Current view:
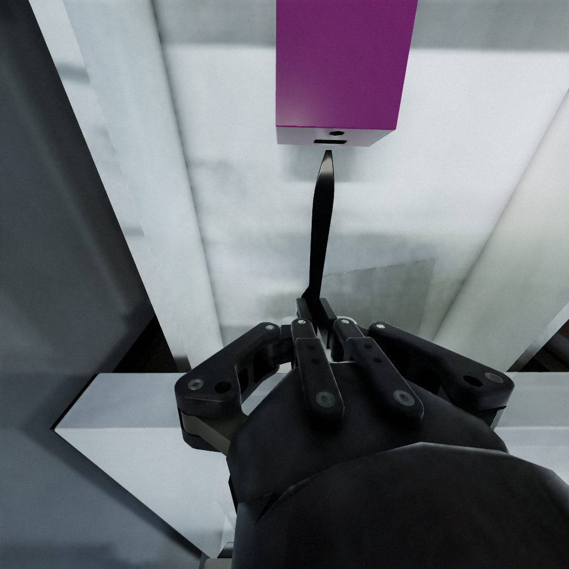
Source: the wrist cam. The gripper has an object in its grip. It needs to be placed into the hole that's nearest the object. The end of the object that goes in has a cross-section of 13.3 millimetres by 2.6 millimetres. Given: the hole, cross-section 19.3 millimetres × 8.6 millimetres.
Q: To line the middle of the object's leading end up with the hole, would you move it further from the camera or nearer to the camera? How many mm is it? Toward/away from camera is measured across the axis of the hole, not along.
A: Can't tell exactly from this view: somewhere between 9.0 mm nearer and 1.0 mm further. I'd look again from closer, or from another side.
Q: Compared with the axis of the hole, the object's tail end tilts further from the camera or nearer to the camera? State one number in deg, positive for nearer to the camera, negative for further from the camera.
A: 1.2
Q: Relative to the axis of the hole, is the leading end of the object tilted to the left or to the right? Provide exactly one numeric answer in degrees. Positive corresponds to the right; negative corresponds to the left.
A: 1.0
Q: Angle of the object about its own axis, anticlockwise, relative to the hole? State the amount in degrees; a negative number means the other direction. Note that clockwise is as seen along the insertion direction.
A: 8.0
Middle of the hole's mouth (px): (330, 141)
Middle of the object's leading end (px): (328, 150)
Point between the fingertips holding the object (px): (309, 309)
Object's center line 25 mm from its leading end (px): (324, 194)
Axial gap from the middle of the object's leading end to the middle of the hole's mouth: 4.3 mm
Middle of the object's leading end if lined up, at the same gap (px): (329, 150)
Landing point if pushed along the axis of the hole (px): (329, 142)
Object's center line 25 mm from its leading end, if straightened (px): (325, 194)
